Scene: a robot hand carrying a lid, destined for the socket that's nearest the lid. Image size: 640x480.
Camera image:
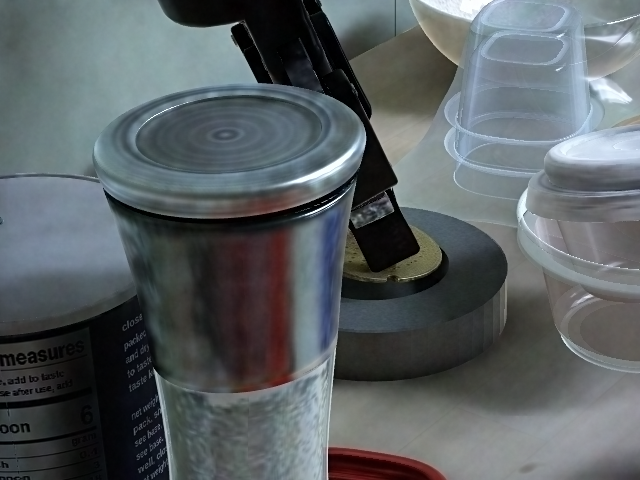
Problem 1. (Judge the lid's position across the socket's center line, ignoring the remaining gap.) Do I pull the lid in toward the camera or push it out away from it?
Pull it in toward the camera, 1 mm.
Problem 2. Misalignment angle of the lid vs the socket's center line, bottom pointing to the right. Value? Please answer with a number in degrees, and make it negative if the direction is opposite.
-10
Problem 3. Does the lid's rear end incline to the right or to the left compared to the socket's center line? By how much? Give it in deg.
10 degrees right
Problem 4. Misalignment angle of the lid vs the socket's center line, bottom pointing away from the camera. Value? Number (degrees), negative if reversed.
-1
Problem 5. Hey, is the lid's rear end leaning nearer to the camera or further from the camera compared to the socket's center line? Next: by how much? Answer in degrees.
1 degree further
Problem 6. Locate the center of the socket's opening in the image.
(375, 264)
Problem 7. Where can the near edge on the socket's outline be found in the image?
(376, 300)
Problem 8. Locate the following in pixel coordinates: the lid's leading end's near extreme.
(370, 284)
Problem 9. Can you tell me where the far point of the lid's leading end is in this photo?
(369, 219)
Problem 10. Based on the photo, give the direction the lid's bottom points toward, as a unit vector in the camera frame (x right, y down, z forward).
[-0.14, 0.89, 0.44]
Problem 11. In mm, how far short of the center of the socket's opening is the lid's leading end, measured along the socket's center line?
6 mm
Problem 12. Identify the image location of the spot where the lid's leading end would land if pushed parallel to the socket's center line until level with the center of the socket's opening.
(370, 262)
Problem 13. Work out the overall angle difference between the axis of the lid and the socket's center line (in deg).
10
